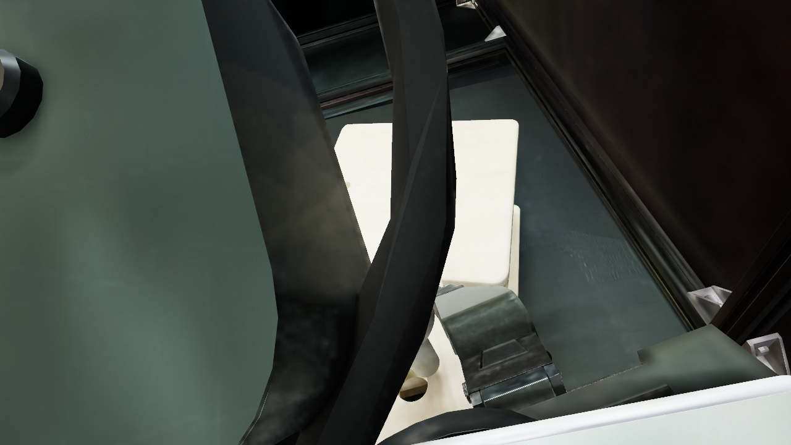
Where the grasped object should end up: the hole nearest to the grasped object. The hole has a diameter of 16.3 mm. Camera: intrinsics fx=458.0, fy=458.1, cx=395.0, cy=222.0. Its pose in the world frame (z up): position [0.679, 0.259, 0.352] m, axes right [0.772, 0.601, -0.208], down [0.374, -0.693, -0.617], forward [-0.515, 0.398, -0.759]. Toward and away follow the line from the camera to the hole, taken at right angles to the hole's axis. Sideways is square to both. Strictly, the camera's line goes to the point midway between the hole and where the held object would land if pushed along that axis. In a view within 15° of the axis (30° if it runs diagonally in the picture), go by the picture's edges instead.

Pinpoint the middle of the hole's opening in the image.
(411,384)

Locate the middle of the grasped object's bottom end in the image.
(426,363)

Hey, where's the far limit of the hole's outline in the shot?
(404,370)

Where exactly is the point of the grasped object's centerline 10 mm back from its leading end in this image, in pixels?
(420,355)

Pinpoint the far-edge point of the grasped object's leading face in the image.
(420,351)

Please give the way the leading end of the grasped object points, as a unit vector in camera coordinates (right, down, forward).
[0.33, 0.61, 0.72]

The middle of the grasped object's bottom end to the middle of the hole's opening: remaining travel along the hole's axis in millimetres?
11.0 mm

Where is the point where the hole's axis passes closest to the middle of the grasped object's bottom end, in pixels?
(407,376)

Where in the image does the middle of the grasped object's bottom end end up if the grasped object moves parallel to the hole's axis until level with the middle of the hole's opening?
(429,372)

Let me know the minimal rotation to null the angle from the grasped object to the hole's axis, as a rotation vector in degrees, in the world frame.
[-3, 6, 0]

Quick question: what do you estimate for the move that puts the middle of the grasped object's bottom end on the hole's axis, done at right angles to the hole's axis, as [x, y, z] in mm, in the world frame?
[-3.9, -10.3, 0.0]

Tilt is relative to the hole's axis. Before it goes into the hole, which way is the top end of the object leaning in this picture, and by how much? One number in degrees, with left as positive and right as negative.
6°

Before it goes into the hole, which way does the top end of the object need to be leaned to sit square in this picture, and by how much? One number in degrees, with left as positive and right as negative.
-6°

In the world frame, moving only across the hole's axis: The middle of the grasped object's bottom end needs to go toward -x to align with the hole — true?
Yes

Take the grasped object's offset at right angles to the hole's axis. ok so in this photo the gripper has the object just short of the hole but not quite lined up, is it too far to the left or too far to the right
too far to the right

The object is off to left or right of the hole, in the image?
Right

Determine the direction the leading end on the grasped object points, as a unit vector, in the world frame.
[0.11, 0.06, -0.99]

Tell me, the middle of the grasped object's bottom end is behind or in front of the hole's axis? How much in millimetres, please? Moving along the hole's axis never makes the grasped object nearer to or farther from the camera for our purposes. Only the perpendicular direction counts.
Behind, 1.6 mm

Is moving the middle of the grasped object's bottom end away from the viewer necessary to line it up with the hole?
No

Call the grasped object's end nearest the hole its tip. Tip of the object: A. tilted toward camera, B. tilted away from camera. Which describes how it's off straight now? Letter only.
A
